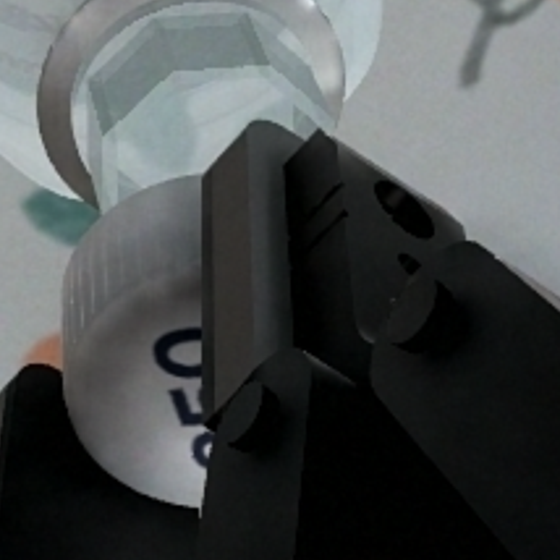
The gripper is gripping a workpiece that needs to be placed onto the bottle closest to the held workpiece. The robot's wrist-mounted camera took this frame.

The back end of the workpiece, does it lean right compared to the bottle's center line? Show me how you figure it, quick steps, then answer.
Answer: Leading end at (212, 297)
10 mm back along its center line: (220, 362)
If it were straight, that would be at (231, 359)
The difference has a component of 11.4 px left
At about 10.72 px/mm, that's 11.4 / 10.72 = 1.1 mm
Its back end leans asin(1.1 / 10) = 6° that way, so its leading end points right
=> No
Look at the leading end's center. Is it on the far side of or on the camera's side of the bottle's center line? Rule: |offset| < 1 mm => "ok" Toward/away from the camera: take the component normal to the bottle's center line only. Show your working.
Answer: Leading end at (212, 297), bottle at (218, 171)
Gap along the axis ≈ 5.7 mm
Pushed straight on, it lands at (201, 264)
Its miss has a component of 83.9 px away from the camera
Scale that way ≈ 8.39 px/mm
Offset = 83.9 / 8.39 = 10.0 mm
=> Far side
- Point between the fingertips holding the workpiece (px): (200, 355)
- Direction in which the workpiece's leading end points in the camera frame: [-0.03, -0.49, 0.87]
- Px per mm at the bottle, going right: 10.3
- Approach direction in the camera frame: [-0.13, -0.46, 0.88]
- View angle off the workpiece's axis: 37°
